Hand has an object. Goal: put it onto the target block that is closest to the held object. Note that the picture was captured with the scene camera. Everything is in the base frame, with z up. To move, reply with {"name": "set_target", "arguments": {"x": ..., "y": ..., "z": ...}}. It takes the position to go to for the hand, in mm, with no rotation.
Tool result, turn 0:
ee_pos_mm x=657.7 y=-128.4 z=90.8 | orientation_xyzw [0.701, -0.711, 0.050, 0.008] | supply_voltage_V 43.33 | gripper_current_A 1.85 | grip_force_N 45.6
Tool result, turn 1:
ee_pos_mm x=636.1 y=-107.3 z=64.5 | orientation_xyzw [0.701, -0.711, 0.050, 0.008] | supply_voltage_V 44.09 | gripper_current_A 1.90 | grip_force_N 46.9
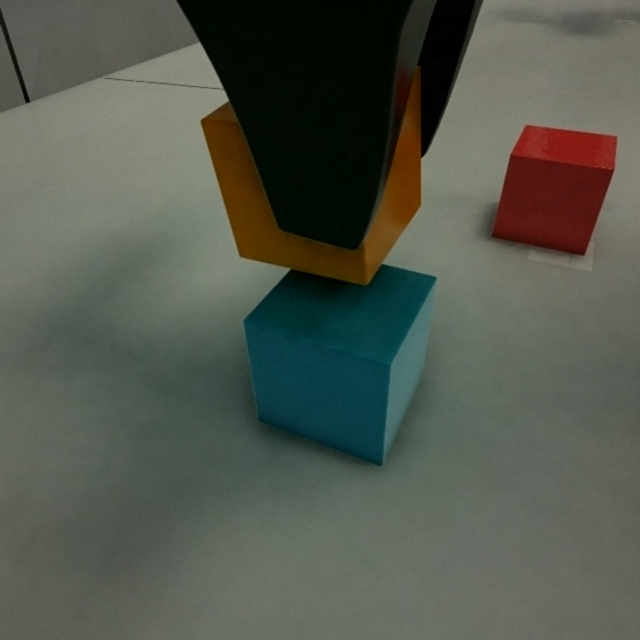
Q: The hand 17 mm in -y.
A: {"name": "set_target", "arguments": {"x": 636.1, "y": -124.3, "z": 64.5}}
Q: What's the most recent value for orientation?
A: [0.701, -0.711, 0.050, 0.008]
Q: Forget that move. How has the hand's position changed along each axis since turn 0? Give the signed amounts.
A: x=-21.6 y=21.1 z=-26.3
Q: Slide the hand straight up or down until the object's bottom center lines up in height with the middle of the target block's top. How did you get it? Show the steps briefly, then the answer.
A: Now at x=636.1 y=-107.3 z=64.5
Move by x=0.0 y=0.0 z=-8.4
x: 636.1 + 0.0 = 636.1
y: -107.3 + 0.0 = -107.3
z: 64.5 - 8.4 = 56.1
Answer: {"name": "set_target", "arguments": {"x": 636.1, "y": -107.3, "z": 56.1}}
